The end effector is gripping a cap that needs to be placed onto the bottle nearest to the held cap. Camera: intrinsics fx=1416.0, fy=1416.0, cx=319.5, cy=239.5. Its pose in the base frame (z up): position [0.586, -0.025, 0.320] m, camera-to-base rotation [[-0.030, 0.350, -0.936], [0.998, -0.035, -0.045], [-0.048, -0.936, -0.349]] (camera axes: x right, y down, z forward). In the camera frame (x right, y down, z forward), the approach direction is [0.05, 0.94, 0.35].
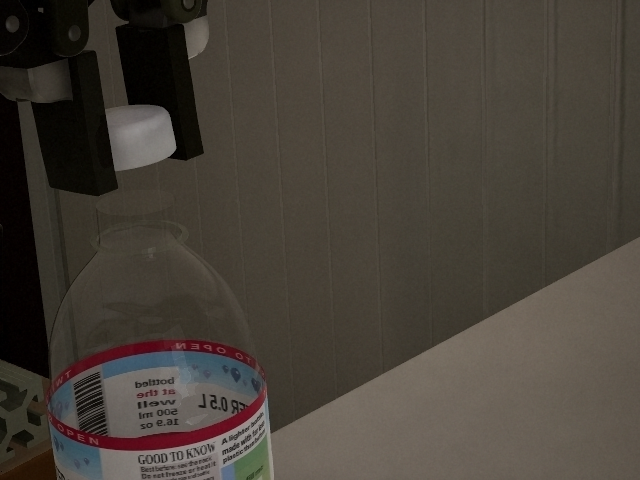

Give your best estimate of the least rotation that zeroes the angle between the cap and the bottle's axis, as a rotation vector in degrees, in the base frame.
[-5, 1, 0]
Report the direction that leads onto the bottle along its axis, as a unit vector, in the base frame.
[0.00, 0.00, -1.00]
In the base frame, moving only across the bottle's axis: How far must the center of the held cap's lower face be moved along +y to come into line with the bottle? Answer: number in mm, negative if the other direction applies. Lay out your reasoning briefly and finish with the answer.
Move right ≈ 1.5 mm, along [-0.18, 0.98, 0.00]
Move to the far side ≈ -1.3 mm, along [-0.98, -0.18, 0.00]
y: 1.5 × 0.98 + -1.3 × -0.18 = 1.7 mm
Answer: +1.7
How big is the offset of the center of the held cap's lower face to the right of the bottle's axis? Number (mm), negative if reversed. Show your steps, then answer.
Lower end at (125, 157), bottle at (135, 202)
Gap along the axis ≈ 13.0 mm
Pushed straight on, it lands at (130, 201)
Its miss has a component of 5.5 px left
Scale that way ≈ 3.6 px/mm
Offset = 5.5 / 3.6 = 1.5 mm
Answer: -1.5
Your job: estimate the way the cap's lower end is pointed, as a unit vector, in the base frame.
[0.02, 0.08, -1.00]
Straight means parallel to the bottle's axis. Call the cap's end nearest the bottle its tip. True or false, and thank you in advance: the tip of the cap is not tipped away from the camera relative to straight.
True
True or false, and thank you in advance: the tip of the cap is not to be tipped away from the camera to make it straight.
False
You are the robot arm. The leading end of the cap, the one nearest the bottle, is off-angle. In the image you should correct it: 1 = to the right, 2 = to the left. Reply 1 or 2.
2
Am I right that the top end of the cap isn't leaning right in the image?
Yes
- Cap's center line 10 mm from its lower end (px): (119, 122)
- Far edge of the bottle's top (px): (134, 189)
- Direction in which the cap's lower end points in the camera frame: [0.13, 0.94, 0.32]
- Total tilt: 5°
